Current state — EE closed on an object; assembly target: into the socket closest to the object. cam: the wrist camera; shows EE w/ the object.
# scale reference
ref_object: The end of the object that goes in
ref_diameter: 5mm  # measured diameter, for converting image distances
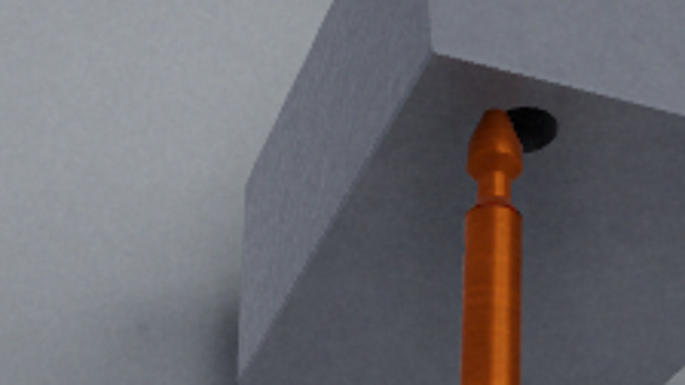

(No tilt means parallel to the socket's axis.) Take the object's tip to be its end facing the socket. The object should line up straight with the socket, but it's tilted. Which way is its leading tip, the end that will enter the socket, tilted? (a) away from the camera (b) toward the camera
b

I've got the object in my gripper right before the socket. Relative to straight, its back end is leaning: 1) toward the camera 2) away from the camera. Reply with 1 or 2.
2

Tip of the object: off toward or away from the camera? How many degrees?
Toward, 3°

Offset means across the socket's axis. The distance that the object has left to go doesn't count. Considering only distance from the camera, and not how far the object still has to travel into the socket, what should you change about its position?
Move it farther from the camera

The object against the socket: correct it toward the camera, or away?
away

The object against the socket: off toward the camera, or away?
toward the camera

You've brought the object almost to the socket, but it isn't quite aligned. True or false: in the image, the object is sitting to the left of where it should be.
True

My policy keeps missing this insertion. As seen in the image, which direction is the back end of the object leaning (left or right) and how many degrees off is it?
Left, 6 degrees

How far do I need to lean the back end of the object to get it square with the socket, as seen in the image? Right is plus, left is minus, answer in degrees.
6°
